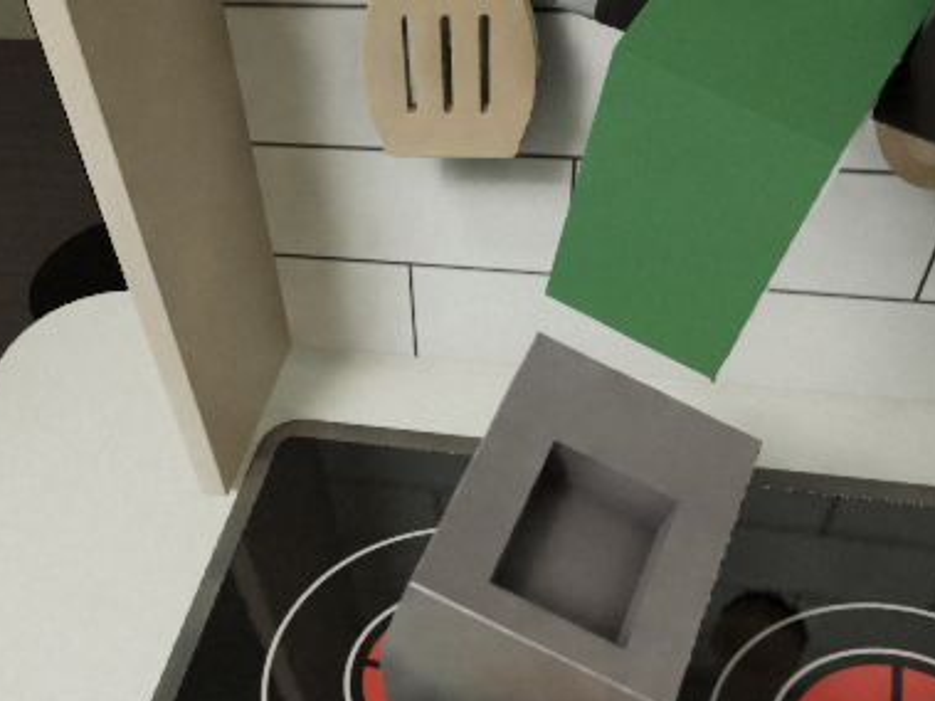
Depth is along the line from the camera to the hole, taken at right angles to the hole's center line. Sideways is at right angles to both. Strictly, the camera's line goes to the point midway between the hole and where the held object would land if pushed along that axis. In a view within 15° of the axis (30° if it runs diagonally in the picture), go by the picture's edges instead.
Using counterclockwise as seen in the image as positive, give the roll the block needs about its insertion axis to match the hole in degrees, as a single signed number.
6.8

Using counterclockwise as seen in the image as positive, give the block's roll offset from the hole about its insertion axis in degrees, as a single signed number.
-6.8

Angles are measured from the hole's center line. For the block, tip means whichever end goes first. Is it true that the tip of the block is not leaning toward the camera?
Yes

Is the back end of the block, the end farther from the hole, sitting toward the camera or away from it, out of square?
Toward the camera

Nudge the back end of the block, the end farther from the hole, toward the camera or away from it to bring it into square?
Away from it

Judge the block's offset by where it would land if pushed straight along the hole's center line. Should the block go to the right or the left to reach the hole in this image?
The right

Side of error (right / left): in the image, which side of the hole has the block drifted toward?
Left

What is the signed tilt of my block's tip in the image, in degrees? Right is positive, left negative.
4.7°
